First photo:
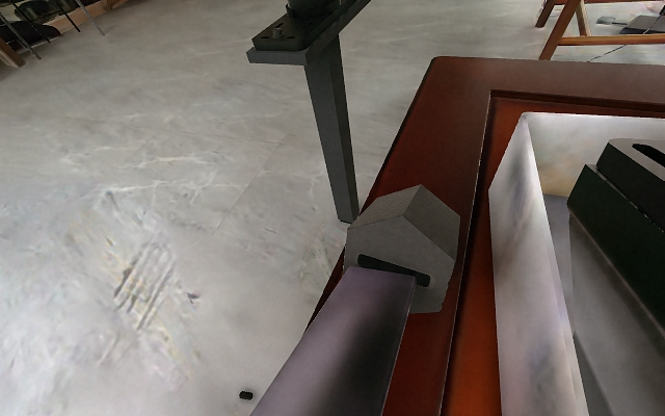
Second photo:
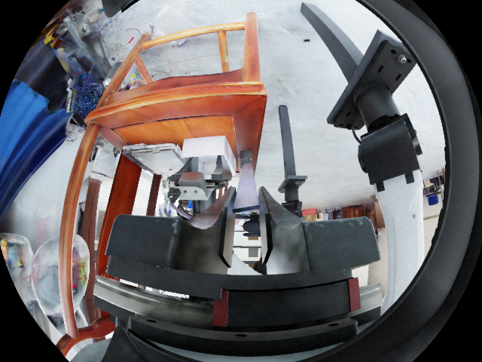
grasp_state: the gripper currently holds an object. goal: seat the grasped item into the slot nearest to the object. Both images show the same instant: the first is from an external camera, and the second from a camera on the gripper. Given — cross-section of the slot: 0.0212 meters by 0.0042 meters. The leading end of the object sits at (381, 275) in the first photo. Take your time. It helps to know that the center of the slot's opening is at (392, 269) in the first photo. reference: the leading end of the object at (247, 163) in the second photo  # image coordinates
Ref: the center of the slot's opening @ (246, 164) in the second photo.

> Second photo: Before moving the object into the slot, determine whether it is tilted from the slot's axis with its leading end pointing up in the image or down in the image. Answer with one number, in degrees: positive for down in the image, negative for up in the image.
1

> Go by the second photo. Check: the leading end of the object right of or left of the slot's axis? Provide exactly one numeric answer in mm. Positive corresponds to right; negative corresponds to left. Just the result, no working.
2.6

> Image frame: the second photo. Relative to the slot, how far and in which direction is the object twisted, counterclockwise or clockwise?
It's twisted 11° counterclockwise.

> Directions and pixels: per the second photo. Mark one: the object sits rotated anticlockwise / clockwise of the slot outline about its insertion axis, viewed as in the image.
anticlockwise

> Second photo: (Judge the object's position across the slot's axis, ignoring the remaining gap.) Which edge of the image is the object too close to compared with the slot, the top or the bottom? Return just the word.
top

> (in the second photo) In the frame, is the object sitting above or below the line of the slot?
Above

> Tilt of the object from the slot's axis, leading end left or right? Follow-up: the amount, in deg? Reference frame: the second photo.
Right, 1°

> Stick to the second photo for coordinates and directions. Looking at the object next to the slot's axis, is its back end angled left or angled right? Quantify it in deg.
Left, 1°
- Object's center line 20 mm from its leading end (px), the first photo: (357, 324)
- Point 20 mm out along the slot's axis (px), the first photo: (370, 316)
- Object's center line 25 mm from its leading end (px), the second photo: (247, 165)
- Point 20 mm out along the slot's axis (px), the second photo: (246, 165)
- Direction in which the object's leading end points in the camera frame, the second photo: [0.04, -0.21, 0.98]
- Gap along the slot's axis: 1.4 mm
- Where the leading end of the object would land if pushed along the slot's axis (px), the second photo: (247, 163)
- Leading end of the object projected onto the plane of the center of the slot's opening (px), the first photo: (382, 272)
